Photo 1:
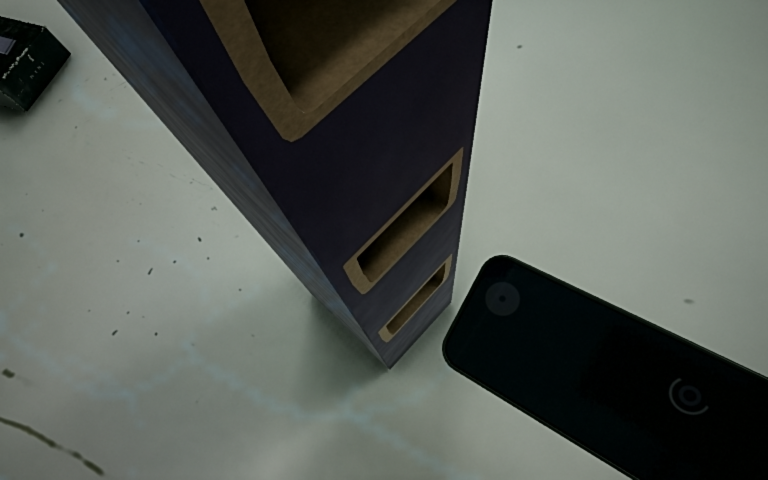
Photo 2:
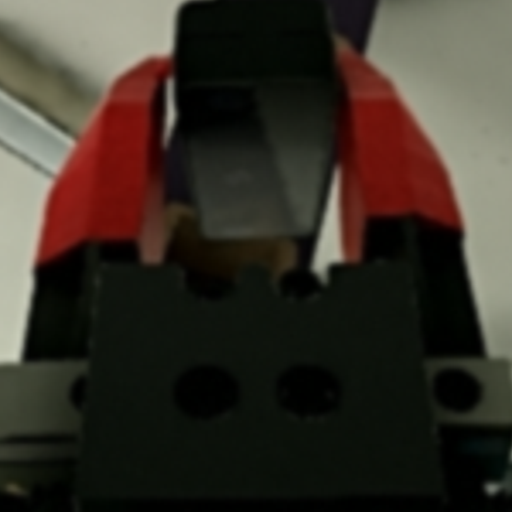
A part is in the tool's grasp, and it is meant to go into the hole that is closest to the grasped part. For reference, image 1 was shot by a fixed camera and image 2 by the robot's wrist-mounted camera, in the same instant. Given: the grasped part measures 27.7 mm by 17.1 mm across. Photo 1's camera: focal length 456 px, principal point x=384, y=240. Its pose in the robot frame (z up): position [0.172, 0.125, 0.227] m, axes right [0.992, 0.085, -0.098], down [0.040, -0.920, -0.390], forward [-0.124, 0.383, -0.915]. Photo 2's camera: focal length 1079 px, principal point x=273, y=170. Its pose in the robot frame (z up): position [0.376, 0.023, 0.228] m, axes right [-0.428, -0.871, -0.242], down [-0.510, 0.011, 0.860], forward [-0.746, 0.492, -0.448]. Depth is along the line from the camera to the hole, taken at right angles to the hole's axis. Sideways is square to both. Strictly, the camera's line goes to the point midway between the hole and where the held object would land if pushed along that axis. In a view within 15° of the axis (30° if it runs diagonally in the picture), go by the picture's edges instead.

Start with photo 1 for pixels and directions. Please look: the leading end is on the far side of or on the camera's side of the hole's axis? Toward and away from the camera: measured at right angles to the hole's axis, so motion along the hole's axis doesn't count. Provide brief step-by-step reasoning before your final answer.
Photo 1: leading end at x=469, y=304, hole at x=408, y=227
Photo 2: leading end at x=256, y=206, hole at x=221, y=264
Let g be the gap along the axis, d the offset away from photo 1's camera, and s the offset downward in photo 1
s ≈ 5.0 mm
In photo 1 it looks 22.7 mm out along the axis: 0.95 g + 0.31 d - 0.01 s = 22.7
In photo 2 it looks 16.2 mm out along the axis: 0.37 g + 0.84 d + 0.41 s = 16.2
Solving: g = 21.5 mm, d = 7.4 mm
Answer: far side

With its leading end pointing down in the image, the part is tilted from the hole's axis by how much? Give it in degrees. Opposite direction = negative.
12

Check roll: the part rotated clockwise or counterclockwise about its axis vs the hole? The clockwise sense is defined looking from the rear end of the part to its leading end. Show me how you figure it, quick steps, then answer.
Across its leading end, its midline runs from x=444, y=351 to x=493, y=258
Matched to the hole, that would run from x=442, y=349 to x=494, y=263
So it's rolled about 17° counterclockwise
Answer: counterclockwise

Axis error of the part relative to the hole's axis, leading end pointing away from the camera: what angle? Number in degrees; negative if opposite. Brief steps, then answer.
If it were straight, the part would be seen about 84° from end-on
It's seen about 79° from end-on
Its rear end leans 84 - 79 = 5° towards the camera, so its leading end points away from the camera
Answer: 5

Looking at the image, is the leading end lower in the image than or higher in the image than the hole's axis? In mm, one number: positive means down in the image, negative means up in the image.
5.0

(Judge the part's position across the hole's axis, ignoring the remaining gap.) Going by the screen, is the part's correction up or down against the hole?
The correction is up on the screen.
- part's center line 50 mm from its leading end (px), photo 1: x=699, y=429
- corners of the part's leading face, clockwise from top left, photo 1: x=488, y=252, x=497, y=264, x=452, y=350, x=436, y=351
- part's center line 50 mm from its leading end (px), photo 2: x=255, y=127
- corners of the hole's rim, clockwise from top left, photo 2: x=174, y=211, x=288, y=247, x=269, y=319, x=151, y=282
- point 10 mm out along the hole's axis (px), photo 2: x=228, y=251
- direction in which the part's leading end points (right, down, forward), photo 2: [-0.01, 0.34, 0.94]
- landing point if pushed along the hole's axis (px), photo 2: x=240, y=238
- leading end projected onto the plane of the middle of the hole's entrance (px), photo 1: x=402, y=249

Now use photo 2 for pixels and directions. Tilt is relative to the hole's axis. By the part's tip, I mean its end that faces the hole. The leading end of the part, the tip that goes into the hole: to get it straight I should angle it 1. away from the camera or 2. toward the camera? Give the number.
2

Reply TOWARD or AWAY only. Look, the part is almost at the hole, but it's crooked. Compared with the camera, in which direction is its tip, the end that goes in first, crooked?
AWAY
